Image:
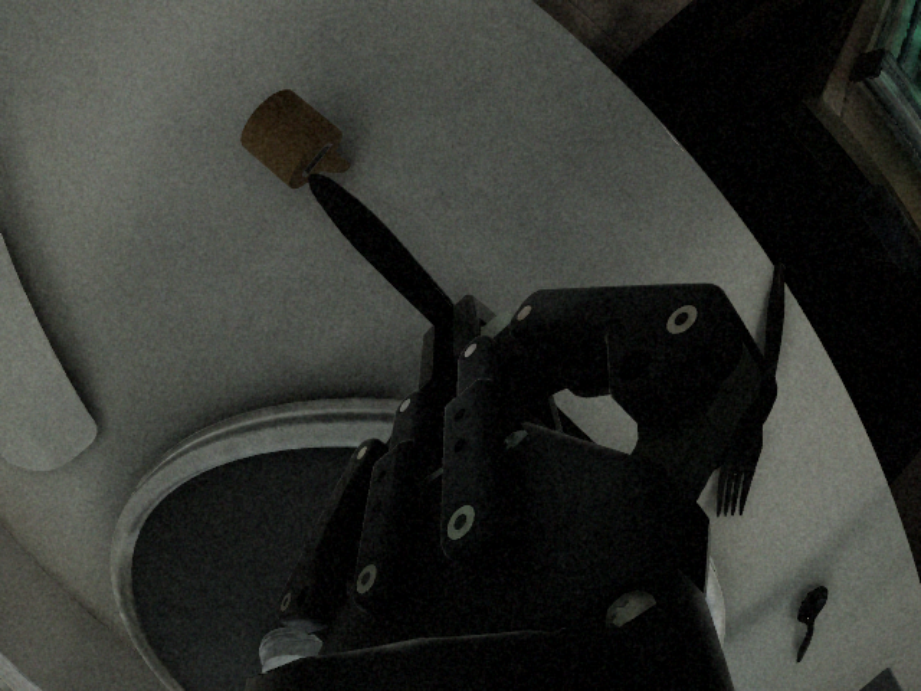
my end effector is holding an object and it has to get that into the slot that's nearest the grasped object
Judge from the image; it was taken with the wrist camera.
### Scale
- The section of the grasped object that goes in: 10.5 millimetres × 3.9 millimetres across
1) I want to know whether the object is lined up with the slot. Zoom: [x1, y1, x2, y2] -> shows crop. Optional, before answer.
[260, 100, 410, 250]
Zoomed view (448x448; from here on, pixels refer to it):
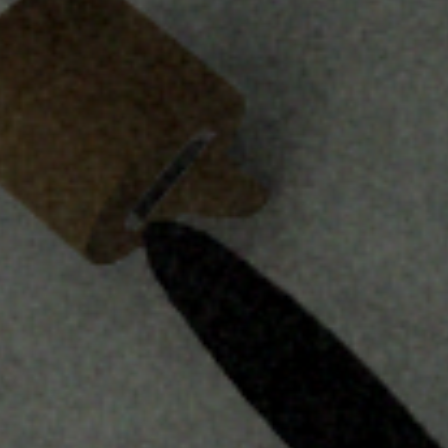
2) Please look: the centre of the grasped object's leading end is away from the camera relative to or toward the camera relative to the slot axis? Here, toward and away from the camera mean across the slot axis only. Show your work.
Leading end at (149, 225), slot at (167, 179)
Gap along the axis ≈ 3.5 mm
Pushed straight in, it lands at (128, 207)
Its miss has a component of 11.0 px toward the camera
Scale that way ≈ 2.57 px/mm
Offset = 11.0 / 2.57 = 4.3 mm
Final answer: Toward
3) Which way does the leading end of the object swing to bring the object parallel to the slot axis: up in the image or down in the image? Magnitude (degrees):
Down, 4°
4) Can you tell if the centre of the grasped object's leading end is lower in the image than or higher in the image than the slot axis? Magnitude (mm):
Lower, 5.5 mm
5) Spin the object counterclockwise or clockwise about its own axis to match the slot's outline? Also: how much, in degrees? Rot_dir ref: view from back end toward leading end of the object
Counterclockwise, 1°
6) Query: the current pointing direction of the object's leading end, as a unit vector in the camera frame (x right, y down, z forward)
[-0.69, -0.70, -0.19]
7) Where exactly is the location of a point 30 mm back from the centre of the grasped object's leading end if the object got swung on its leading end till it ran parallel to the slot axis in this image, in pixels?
(336, 385)
